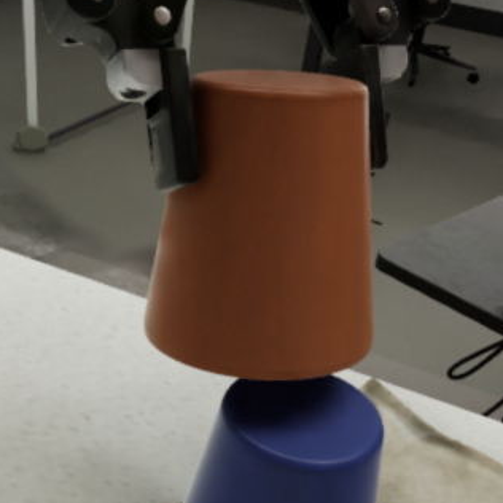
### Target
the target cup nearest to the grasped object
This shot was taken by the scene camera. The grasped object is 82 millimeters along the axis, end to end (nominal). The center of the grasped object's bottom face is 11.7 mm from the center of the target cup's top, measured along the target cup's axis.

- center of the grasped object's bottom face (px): [256, 331]
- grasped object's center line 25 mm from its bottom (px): [262, 261]
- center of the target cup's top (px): [303, 410]
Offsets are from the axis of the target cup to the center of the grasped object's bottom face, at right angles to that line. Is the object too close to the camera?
No.
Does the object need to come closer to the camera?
Yes.
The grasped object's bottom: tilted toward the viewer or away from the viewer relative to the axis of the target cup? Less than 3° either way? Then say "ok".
toward
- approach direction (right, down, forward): [-0.09, 0.79, 0.60]
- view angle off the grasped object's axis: 68°
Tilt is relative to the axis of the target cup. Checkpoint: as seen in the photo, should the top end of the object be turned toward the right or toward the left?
right
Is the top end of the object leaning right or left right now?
Left
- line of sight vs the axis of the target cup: 53°
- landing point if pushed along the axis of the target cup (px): [251, 358]
